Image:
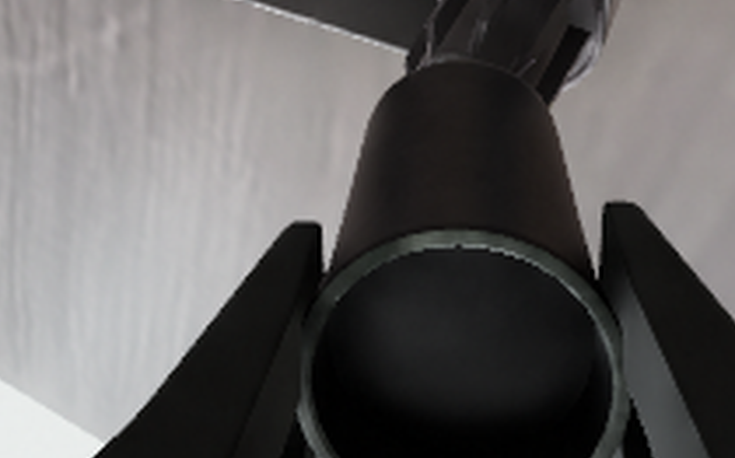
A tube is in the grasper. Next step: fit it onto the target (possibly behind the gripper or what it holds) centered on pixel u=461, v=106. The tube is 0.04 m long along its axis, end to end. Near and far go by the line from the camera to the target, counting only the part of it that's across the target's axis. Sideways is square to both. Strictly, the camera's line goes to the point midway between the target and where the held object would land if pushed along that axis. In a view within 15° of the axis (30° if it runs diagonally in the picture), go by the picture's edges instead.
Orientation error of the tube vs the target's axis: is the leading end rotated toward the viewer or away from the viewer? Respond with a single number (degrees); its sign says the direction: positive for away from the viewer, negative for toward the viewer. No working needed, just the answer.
19
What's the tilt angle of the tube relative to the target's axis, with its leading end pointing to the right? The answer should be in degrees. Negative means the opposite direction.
-13
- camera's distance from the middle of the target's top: 14.2 cm
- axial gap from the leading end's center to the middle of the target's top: 5.9 mm
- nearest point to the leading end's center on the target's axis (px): [444, 135]
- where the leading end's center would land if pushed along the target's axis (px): [478, 115]
